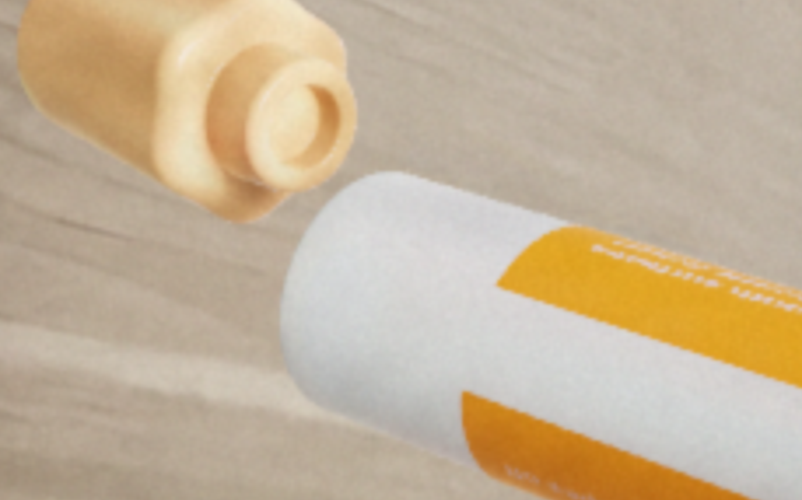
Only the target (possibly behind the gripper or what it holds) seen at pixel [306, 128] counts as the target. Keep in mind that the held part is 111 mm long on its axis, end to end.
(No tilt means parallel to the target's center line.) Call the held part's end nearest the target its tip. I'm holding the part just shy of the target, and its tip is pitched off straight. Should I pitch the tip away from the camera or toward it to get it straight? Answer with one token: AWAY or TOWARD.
AWAY
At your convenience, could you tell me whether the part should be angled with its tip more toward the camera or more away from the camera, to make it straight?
Away
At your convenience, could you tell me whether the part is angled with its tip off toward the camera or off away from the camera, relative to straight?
Toward
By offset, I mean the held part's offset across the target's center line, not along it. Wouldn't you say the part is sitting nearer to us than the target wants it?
Yes
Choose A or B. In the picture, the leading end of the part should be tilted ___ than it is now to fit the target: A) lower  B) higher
B
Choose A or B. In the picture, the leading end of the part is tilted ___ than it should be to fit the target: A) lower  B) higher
A
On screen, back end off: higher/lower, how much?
Higher, 4°
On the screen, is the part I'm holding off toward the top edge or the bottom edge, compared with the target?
bottom
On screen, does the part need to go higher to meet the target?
Yes
